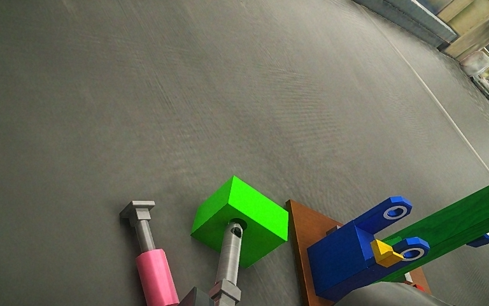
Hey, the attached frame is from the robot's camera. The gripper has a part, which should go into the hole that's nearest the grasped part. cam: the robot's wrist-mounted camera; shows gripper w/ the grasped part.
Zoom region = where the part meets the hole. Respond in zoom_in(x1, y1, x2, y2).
zoom_in(190, 190, 290, 290)
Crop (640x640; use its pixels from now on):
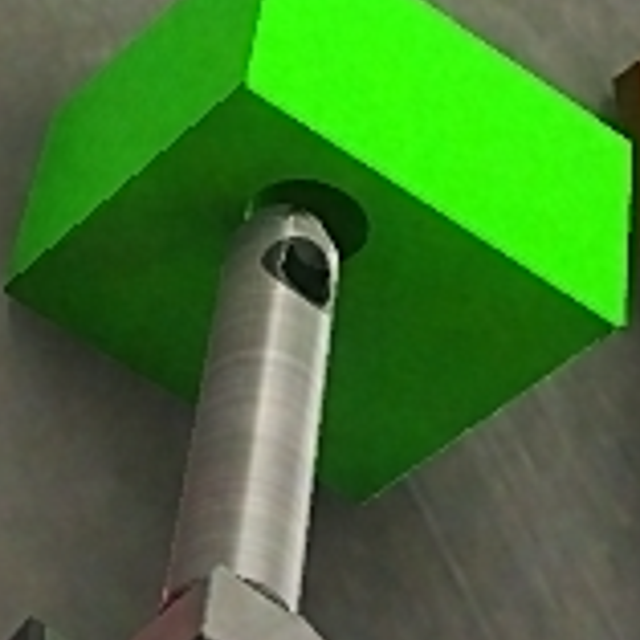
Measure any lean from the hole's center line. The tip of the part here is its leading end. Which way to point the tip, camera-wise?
Toward the camera.
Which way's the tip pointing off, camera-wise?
Away from the camera.
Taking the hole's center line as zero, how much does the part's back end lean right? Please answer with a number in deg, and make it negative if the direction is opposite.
1
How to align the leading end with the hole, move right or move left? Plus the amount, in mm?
1.8 mm right
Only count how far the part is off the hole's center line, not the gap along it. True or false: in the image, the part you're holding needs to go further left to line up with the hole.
False
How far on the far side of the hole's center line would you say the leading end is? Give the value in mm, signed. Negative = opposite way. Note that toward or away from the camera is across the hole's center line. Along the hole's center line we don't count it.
0.0
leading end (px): [284, 234]
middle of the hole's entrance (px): [307, 223]
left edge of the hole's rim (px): [246, 212]
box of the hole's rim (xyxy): [245, 179, 369, 265]
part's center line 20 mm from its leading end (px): [262, 388]
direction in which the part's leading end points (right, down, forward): [0.07, -0.48, 0.88]
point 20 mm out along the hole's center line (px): [277, 401]
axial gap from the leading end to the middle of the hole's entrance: 1.8 mm
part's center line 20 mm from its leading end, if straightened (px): [252, 415]
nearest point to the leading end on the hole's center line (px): [304, 238]
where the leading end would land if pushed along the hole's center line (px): [287, 219]
